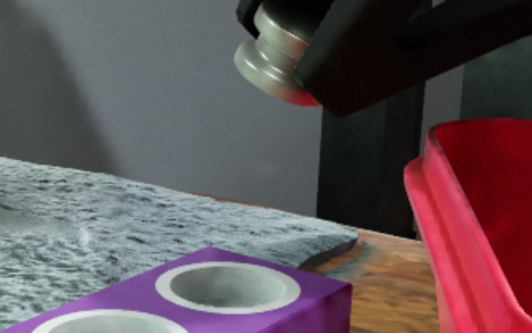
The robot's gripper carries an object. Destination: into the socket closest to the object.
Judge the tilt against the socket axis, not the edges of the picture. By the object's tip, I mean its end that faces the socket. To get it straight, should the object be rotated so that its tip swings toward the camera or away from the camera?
Toward the camera
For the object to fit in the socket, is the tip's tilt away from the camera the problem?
Yes
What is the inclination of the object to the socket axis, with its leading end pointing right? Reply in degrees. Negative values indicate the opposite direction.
-23
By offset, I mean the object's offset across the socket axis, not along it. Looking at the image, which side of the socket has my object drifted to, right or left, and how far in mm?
Right, 7 mm
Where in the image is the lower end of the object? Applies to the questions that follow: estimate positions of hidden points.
(278,80)
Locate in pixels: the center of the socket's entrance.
(227,286)
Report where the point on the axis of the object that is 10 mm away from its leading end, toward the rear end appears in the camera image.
(305,29)
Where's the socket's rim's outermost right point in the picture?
(286,289)
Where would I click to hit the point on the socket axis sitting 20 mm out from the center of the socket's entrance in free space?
(231,178)
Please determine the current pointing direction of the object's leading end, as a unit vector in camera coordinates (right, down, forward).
[-0.39, 0.79, 0.48]
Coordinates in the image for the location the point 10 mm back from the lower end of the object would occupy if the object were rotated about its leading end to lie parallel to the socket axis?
(281,20)
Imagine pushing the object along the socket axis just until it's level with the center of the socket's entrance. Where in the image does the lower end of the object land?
(268,287)
